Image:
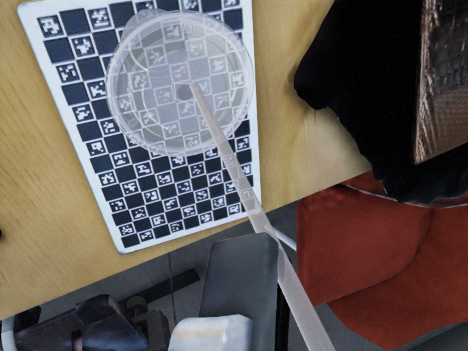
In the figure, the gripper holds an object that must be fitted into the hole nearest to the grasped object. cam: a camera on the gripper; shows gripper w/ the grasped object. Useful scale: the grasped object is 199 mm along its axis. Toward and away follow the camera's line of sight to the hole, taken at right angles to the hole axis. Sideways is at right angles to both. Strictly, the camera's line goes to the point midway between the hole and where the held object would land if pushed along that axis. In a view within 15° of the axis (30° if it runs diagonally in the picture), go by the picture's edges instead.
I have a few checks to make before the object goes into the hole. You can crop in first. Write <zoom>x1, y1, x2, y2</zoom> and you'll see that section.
<zoom>140, 30, 240, 130</zoom>
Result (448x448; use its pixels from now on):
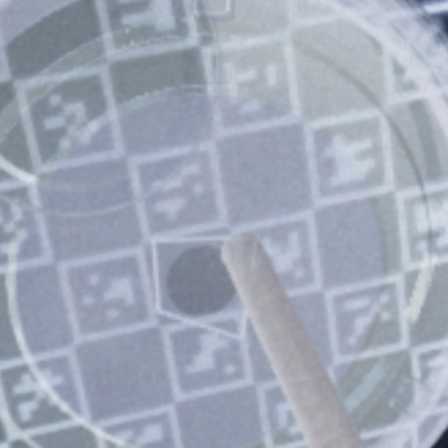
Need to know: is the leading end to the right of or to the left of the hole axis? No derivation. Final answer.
right
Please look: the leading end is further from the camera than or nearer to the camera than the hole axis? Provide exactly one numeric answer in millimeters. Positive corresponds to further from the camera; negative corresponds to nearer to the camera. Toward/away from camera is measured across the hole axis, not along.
-8.3
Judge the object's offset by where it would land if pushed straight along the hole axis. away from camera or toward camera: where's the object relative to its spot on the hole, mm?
toward camera, 8.3 mm
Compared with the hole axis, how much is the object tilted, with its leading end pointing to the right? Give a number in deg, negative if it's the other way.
3
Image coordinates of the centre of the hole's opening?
(213, 283)
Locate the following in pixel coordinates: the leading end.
(242, 251)
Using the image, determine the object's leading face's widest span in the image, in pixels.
43
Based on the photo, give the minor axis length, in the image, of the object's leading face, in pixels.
41
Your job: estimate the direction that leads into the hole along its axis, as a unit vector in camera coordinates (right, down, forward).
[-0.31, -0.55, 0.78]
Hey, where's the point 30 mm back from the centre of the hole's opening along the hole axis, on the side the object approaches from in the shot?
(260, 364)
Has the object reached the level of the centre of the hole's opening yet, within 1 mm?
no
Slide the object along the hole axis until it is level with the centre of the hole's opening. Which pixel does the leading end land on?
(220, 217)
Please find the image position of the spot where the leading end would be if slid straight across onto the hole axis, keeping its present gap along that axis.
(235, 320)
